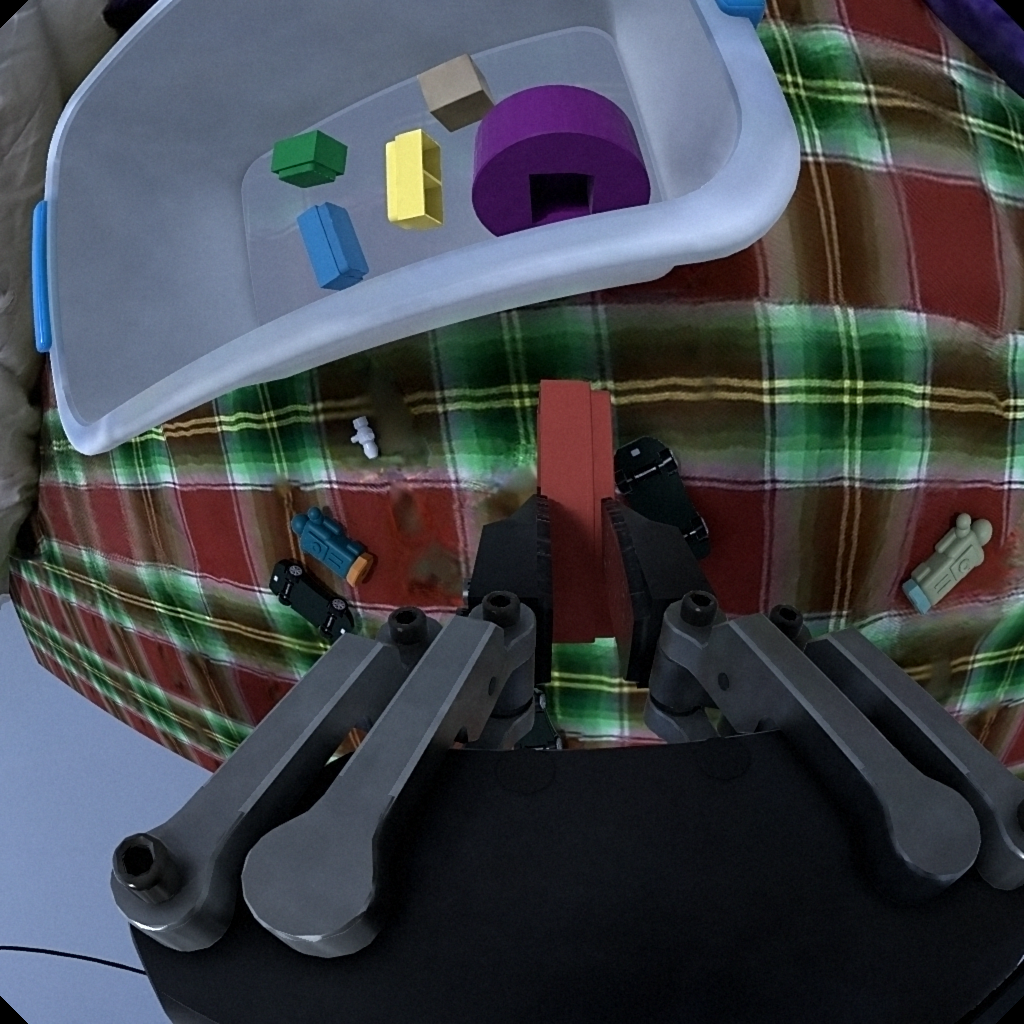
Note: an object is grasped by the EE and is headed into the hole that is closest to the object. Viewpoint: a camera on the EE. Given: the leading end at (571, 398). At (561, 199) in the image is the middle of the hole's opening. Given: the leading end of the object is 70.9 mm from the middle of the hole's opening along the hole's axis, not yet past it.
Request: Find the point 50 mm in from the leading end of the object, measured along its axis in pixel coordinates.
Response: (573, 576)

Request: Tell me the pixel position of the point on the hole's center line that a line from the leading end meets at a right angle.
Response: (579, 384)

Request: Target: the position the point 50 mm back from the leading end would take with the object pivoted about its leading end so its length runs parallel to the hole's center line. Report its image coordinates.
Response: (580, 576)

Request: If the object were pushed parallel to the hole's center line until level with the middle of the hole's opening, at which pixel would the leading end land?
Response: (556, 218)

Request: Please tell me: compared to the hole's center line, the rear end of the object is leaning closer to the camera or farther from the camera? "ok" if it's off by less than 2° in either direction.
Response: ok

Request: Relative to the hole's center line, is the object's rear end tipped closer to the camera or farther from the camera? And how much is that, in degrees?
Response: Closer, 1°

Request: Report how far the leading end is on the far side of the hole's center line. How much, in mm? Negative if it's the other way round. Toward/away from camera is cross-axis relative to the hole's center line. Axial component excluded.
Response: 9

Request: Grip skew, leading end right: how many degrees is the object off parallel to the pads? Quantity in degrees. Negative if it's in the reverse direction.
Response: 0

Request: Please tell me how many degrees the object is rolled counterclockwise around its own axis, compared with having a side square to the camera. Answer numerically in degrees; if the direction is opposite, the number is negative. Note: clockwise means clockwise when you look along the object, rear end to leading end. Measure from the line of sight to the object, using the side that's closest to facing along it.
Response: -7

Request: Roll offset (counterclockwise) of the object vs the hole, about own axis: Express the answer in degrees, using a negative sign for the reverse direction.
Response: -4

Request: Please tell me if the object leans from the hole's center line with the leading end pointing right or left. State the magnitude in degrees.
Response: Right, 2°

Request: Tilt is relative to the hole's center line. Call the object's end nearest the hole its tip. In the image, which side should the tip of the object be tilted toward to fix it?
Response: Left

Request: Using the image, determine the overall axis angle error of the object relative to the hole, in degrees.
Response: 2°
